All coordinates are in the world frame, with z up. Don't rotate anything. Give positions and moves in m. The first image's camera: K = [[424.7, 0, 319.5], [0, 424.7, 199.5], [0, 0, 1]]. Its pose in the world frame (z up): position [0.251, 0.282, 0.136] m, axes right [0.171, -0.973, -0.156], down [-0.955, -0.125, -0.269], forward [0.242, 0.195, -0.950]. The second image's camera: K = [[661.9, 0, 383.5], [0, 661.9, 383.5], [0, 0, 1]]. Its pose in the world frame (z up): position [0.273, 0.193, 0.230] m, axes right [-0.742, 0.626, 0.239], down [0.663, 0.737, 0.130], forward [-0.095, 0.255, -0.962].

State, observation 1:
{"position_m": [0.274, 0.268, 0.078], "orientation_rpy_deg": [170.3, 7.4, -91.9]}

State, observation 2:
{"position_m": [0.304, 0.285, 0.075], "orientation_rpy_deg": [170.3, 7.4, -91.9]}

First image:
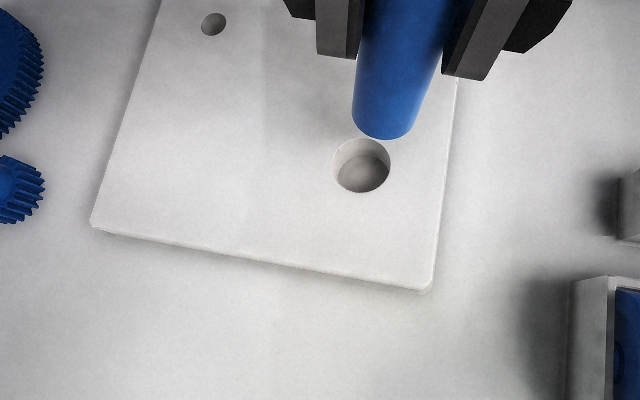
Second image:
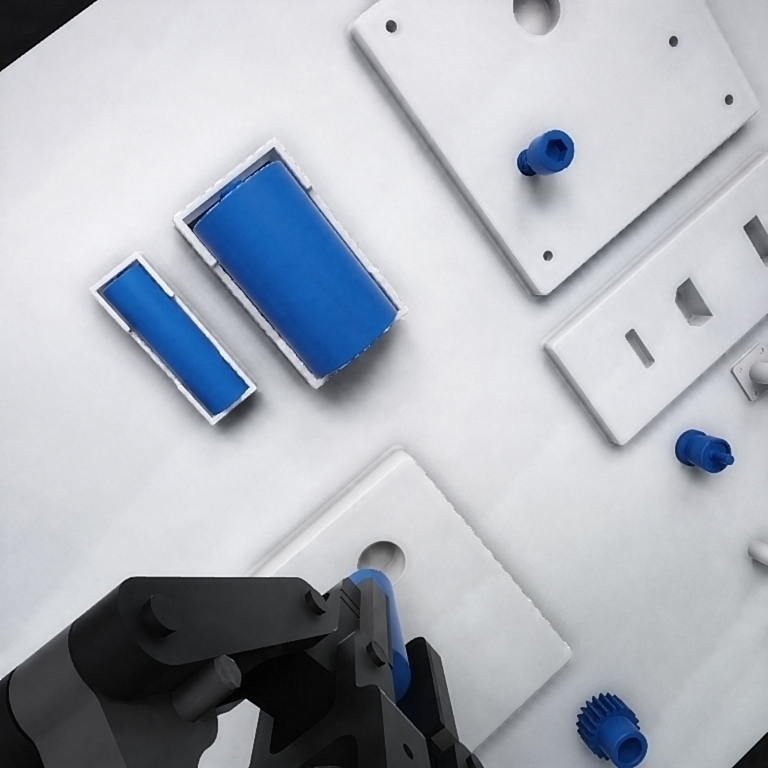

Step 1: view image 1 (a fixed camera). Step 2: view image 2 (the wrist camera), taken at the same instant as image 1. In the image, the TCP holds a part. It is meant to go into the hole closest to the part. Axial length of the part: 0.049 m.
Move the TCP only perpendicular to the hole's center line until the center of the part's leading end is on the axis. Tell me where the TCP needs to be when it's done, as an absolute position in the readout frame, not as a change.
[0.297, 0.291, 0.075]
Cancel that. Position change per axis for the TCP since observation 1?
[0.030, 0.017, -0.003]
